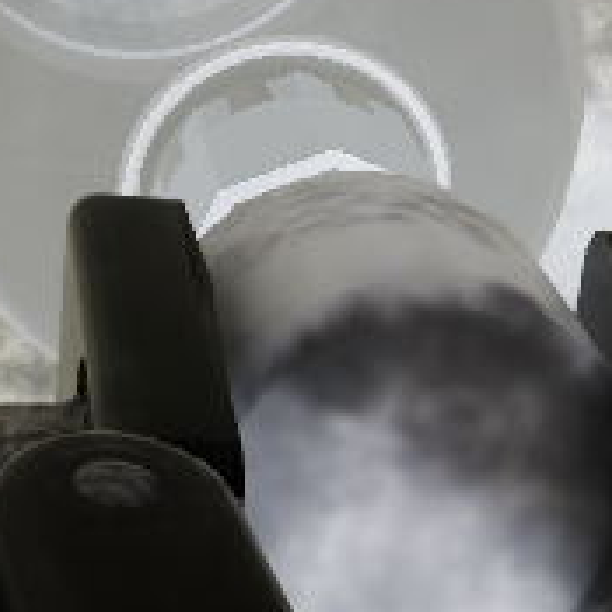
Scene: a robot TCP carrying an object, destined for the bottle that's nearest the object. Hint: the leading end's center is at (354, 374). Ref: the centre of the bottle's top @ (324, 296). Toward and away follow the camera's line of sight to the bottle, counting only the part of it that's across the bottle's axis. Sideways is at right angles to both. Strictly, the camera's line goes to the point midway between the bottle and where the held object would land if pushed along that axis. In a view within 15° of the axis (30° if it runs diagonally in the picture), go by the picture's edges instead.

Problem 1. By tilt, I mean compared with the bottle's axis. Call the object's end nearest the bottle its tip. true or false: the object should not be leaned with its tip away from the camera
true
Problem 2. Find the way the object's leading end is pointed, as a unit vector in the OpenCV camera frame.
[0.01, -0.22, 0.97]
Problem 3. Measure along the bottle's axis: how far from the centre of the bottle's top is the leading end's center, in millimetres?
20 mm
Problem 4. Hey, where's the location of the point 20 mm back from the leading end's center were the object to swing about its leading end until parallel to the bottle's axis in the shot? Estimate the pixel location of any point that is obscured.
(407, 511)
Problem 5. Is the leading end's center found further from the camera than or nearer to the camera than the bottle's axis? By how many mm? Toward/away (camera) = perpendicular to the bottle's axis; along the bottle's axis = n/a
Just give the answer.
nearer, 3 mm
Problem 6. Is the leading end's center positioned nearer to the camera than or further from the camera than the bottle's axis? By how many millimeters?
nearer, 3 mm
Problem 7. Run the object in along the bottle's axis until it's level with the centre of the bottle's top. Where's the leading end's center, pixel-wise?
(311, 265)
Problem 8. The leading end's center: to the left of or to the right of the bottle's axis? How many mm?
0 mm
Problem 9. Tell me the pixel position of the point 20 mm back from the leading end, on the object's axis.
(406, 496)
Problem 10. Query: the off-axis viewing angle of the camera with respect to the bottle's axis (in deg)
24 deg
